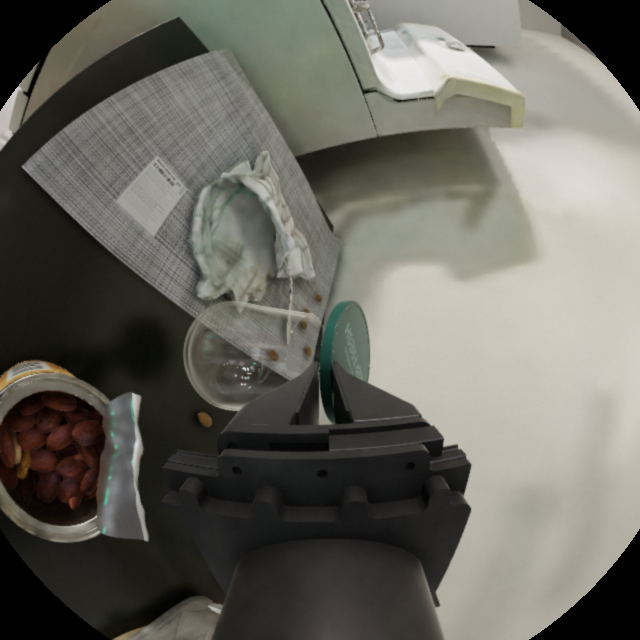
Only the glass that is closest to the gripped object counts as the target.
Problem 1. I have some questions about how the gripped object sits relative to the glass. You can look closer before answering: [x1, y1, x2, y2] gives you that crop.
[230, 210, 430, 410]
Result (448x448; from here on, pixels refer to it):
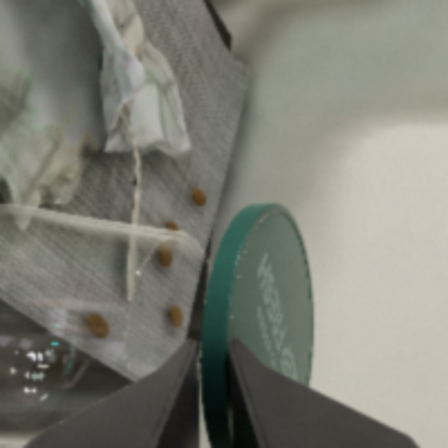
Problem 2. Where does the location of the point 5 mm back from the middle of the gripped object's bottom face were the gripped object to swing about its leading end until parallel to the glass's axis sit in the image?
[273, 344]
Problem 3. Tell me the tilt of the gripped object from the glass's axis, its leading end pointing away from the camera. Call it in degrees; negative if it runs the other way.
1
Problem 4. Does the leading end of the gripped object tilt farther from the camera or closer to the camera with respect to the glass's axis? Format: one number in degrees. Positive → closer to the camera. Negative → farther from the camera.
-1
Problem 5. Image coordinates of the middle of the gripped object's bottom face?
[258, 343]
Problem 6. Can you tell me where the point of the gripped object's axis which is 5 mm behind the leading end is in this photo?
[273, 344]
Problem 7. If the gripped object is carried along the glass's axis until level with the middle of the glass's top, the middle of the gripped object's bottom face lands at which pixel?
[189, 341]
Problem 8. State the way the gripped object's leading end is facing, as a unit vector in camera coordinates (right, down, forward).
[-0.91, 0.01, 0.42]
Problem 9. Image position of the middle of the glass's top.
[181, 340]
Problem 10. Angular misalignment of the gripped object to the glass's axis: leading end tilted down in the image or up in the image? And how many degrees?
Up, 1 degree
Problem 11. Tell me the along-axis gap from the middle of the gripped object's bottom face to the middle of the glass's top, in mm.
24.0 mm
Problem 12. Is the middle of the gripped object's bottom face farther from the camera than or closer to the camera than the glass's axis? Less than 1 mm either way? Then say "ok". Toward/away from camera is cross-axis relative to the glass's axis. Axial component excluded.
Farther
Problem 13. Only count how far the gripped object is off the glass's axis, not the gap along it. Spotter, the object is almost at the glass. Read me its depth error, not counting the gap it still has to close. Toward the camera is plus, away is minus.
-5.9 mm
